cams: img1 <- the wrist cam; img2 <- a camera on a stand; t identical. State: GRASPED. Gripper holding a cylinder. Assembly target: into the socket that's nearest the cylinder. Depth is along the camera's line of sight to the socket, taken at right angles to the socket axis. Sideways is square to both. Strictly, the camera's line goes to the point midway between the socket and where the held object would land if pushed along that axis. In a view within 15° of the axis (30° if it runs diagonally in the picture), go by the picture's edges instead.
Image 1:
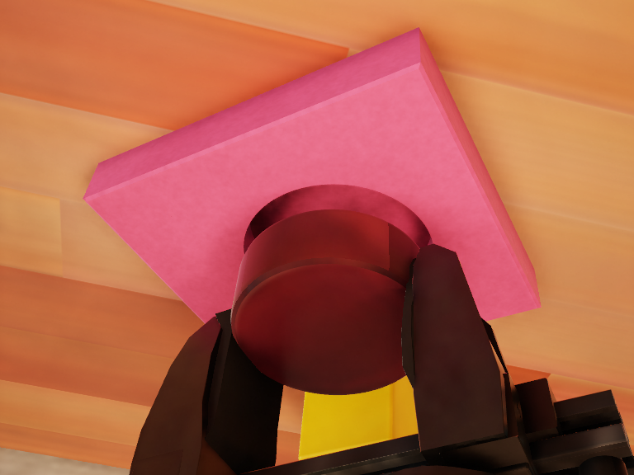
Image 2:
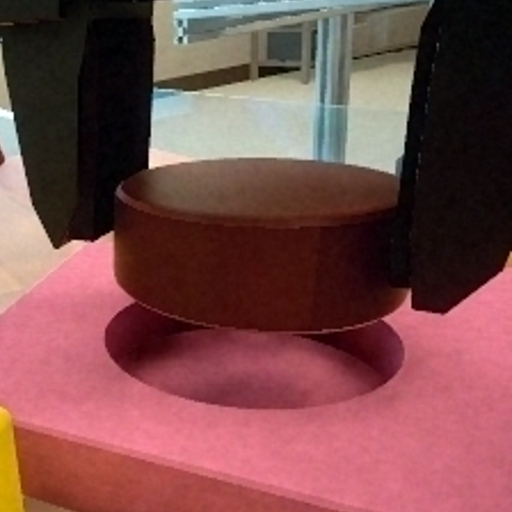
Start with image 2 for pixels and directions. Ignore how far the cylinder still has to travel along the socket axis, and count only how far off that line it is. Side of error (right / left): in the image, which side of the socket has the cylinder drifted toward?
Right
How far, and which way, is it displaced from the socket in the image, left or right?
1.0 mm right
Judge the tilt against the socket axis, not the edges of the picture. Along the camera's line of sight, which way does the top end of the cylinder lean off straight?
Away from the camera
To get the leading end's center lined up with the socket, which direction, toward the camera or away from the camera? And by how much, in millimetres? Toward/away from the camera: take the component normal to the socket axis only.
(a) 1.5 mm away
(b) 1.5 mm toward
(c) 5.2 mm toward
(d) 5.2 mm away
b
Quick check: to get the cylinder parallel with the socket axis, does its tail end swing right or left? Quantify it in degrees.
Left, 3.5°
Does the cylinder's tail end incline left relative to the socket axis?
No
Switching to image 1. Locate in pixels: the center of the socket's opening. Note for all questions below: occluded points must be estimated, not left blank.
(338, 256)
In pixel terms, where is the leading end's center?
(334, 279)
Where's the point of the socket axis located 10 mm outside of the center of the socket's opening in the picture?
(335, 288)
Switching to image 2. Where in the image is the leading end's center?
(247, 282)
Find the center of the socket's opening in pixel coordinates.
(241, 334)
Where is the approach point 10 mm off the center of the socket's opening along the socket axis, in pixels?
(241, 279)
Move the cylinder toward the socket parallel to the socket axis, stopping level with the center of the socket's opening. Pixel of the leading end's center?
(247, 330)
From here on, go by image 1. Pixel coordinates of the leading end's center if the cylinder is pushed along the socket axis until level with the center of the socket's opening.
(337, 250)
